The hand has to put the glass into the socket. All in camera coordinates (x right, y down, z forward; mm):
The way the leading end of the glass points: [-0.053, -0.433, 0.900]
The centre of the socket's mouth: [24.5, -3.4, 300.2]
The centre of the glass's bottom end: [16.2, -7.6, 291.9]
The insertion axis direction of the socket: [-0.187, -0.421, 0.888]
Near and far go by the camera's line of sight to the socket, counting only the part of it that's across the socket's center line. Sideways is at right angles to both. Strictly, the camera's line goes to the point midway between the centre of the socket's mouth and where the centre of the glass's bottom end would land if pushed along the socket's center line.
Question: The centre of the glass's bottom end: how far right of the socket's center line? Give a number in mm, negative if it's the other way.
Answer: -4.3
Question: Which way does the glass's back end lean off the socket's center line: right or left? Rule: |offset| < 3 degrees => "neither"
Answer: left
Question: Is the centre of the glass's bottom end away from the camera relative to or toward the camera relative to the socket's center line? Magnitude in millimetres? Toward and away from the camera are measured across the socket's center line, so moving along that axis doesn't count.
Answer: toward, 10.9 mm
